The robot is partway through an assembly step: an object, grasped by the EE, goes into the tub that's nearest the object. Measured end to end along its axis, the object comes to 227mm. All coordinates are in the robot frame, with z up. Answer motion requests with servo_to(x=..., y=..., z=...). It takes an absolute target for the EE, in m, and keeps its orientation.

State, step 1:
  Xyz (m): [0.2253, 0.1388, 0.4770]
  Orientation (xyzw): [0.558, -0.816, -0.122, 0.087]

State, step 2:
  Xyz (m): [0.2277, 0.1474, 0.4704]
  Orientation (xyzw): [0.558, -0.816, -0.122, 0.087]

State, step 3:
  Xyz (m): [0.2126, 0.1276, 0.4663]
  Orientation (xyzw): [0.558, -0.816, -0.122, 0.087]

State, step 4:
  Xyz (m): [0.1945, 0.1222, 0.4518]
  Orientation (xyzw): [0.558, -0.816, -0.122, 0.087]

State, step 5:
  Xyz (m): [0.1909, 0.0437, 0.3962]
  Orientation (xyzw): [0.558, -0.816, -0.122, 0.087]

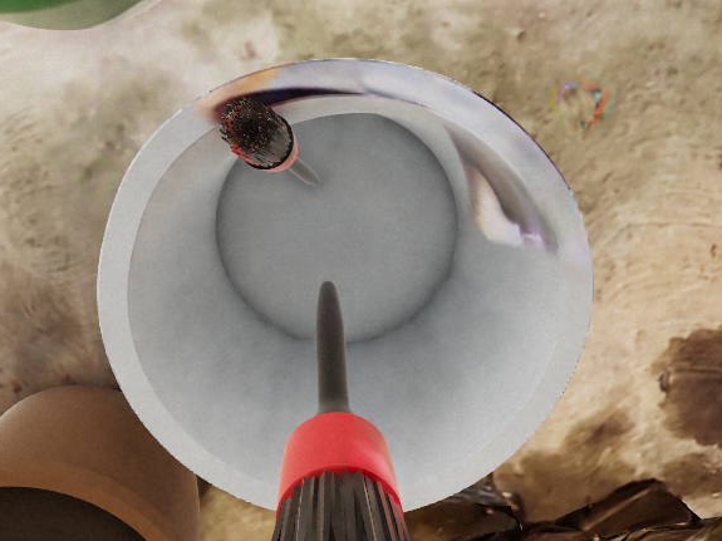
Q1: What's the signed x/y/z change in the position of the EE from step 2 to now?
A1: [-0.0368, -0.1037, -0.0742]
